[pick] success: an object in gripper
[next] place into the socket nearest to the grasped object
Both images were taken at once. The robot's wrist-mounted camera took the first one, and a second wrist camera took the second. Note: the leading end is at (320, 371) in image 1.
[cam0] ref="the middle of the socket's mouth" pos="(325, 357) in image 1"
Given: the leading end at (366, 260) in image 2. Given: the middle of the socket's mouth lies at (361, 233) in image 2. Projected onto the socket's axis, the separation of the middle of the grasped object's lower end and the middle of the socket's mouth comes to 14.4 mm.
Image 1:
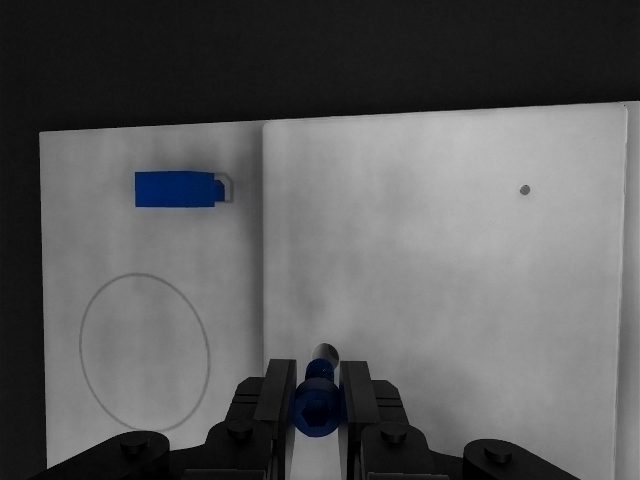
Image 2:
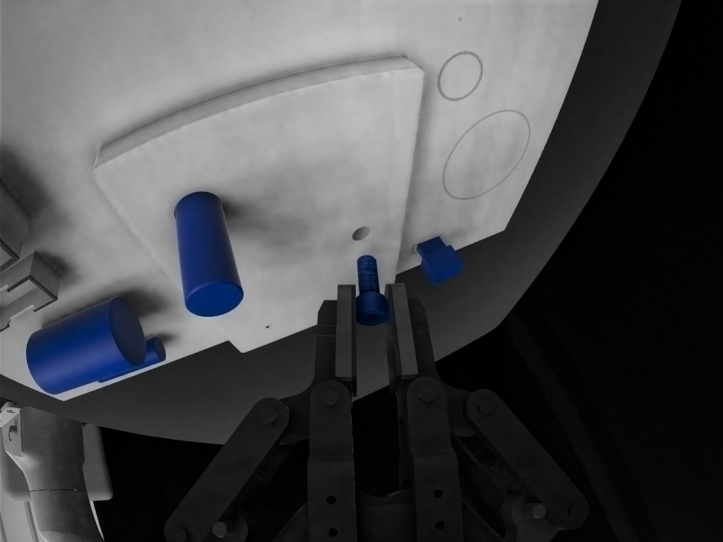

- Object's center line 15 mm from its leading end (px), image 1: (318, 392)
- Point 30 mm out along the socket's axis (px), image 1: (283, 383)
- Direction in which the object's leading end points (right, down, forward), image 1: [0.03, -0.16, 0.99]
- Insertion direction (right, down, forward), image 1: [0.39, -0.06, 0.92]
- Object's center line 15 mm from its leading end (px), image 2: (369, 290)
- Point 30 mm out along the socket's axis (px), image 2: (392, 286)
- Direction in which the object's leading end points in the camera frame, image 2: [-0.06, -0.79, 0.61]
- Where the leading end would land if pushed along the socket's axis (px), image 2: (353, 236)
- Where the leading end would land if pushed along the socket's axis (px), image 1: (337, 359)
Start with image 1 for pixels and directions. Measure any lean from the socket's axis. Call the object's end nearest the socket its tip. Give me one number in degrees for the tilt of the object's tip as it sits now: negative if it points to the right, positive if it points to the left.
+21°
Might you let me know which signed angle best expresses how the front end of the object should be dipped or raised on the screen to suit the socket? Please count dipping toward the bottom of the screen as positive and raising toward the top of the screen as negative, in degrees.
+6°
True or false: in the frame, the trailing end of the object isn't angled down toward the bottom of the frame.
False
